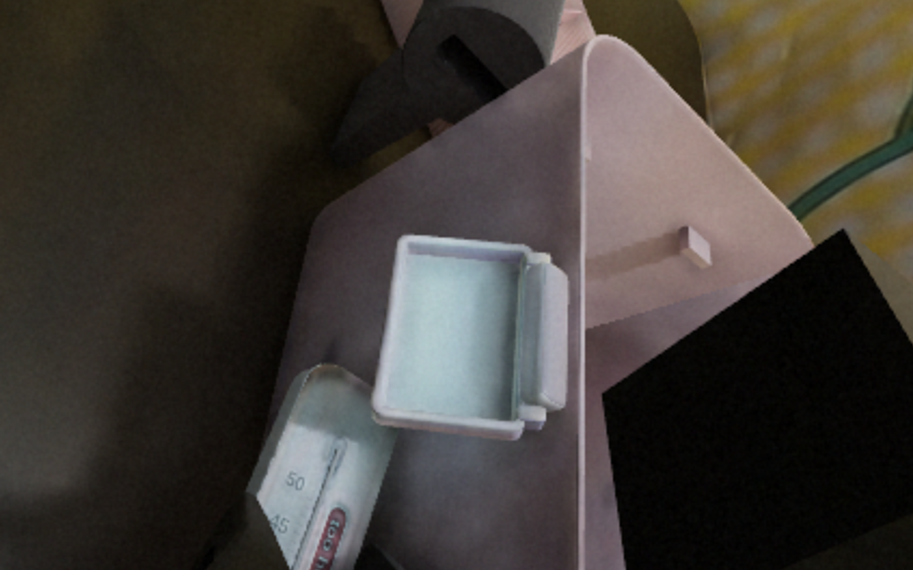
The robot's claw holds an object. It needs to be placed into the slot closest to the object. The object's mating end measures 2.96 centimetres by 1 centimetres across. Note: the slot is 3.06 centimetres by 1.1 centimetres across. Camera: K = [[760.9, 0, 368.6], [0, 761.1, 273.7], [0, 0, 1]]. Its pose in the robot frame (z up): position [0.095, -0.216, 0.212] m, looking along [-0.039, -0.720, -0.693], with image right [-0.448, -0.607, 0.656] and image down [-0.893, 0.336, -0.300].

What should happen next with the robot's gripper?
Swing the object's back end 4° towards the camera, pivoting on its leading end. Twist it 5° clockwise, as seen from its back end. Move the object 3.2 mm right and 4.9 mm towards the camera. Then slide it straight in.

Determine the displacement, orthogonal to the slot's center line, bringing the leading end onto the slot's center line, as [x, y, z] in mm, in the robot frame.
[0.0, 0.0, 5.8]

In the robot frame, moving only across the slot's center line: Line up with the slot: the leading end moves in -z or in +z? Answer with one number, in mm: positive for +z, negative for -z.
5.8

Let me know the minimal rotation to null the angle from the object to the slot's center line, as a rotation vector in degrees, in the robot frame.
[3, 2, -1]

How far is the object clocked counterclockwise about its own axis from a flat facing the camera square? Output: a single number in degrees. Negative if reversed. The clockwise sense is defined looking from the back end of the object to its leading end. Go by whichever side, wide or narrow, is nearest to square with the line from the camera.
-26

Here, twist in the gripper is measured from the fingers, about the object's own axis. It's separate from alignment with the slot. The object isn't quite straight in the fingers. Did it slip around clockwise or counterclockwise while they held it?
It slipped around clockwise, 6 degrees.

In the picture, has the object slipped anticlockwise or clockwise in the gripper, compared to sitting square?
clockwise
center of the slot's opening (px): (472, 72)
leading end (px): (353, 383)
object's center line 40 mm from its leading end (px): (297, 534)
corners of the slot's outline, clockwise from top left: (431, 49), (454, 33), (511, 94), (488, 108)
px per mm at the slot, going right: 2.9
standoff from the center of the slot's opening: 128.6 mm
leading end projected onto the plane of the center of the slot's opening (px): (459, 80)
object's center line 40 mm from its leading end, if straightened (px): (301, 532)
